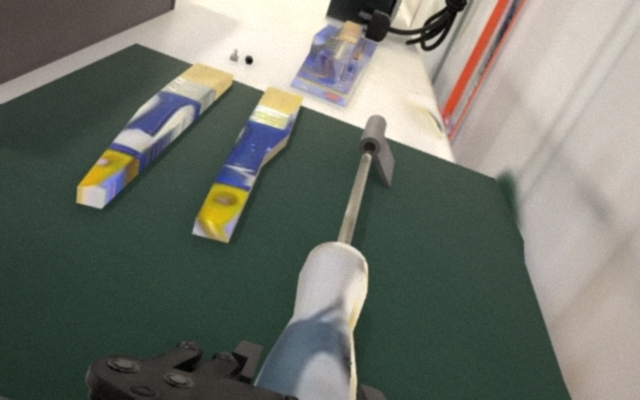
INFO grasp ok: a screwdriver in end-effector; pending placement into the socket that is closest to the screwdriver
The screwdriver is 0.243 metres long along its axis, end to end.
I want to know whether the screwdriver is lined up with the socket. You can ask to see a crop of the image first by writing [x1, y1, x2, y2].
[320, 90, 420, 190]
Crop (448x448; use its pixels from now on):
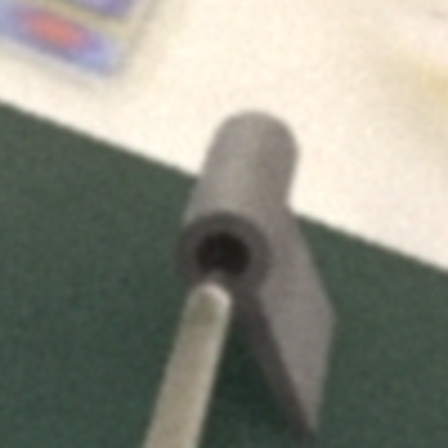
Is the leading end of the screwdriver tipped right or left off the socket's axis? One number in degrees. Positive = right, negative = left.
-1
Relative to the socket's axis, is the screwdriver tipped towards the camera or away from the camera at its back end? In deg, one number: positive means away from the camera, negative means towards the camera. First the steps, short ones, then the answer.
Leading end at (217, 275)
50 mm back along its center line: (176, 443)
If it were straight, that would be at (169, 434)
The difference has a component of 6.5 px away from the camera
At about 7.22 px/mm, that's 6.5 / 7.22 = 0.9 mm
Its back end leans asin(0.9 / 50) = 1° that way, so its leading end points towards the camera
=> 1
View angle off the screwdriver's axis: 25°
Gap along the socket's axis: 3.1 mm
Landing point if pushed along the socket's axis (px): (219, 267)
